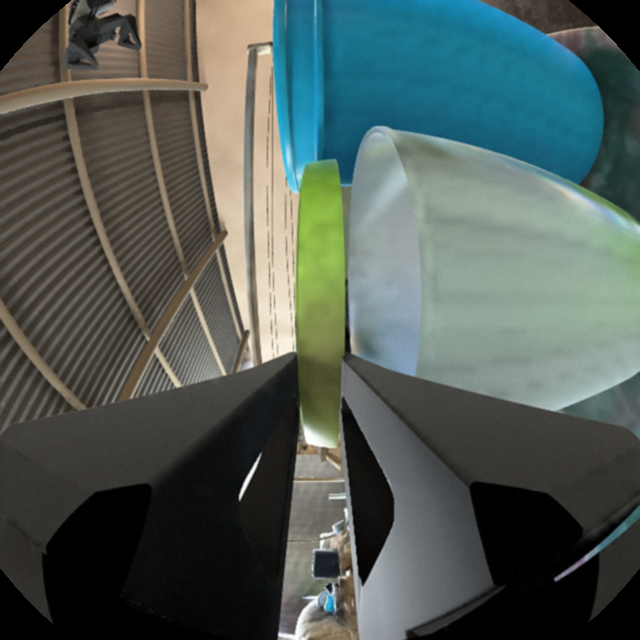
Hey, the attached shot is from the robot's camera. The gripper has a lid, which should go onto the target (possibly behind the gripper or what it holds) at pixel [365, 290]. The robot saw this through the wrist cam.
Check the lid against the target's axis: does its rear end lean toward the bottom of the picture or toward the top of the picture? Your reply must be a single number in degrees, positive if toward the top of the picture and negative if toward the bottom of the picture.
1
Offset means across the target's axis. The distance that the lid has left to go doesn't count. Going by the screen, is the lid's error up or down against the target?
The error is down on the screen.
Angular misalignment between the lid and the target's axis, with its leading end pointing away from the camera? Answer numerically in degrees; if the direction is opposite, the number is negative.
-1
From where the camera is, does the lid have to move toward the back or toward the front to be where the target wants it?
front
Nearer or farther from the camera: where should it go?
nearer
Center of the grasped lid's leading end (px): (333, 303)
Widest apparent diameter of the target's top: 328 px
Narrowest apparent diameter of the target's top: 74 px
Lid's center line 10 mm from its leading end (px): (313, 303)
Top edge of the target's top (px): (358, 149)
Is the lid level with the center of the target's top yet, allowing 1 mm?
No
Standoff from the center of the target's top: 13.1 mm
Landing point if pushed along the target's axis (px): (359, 303)
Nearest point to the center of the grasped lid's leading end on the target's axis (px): (335, 290)
